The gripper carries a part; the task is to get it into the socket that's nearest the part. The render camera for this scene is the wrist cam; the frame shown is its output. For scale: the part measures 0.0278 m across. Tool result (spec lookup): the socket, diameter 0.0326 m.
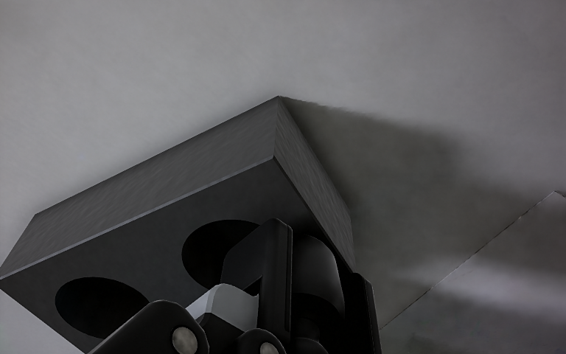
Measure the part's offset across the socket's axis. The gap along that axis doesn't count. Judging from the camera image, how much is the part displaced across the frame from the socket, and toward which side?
15.7 mm toward the right
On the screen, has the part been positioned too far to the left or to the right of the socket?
It has been positioned too far to the right.
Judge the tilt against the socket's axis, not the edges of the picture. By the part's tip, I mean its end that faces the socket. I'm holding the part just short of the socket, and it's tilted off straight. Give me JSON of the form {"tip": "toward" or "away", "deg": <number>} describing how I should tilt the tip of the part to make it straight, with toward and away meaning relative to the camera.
{"tip": "toward", "deg": 5.3}
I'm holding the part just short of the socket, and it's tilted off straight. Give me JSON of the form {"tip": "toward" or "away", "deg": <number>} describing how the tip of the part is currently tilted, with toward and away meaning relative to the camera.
{"tip": "away", "deg": 5.3}
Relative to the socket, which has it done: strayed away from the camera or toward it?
toward
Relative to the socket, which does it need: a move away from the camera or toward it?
away
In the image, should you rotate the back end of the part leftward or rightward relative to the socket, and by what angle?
Leftward, 4.1°
